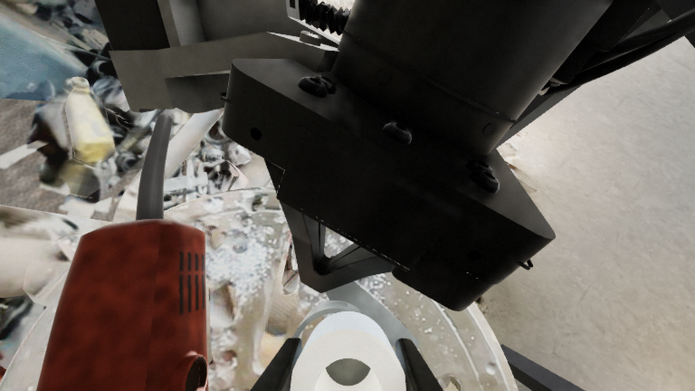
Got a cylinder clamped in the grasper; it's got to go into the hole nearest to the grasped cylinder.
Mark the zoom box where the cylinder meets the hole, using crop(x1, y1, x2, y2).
crop(230, 171, 450, 391)
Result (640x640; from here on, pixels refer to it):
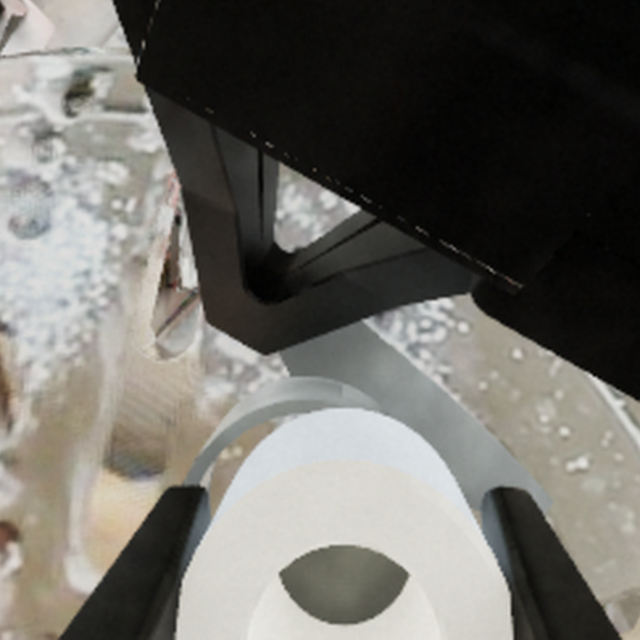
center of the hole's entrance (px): [303, 541]
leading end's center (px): [344, 541]
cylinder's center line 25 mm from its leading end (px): [343, 624]
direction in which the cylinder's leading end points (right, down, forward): [0.00, 0.25, 0.97]
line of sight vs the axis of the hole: 18 deg
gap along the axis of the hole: 9.4 mm
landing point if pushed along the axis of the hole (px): [343, 518]
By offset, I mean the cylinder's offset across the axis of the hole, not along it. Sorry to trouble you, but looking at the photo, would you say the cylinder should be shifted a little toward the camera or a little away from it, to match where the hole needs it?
away
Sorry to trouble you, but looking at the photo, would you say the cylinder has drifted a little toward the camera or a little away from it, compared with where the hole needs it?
toward
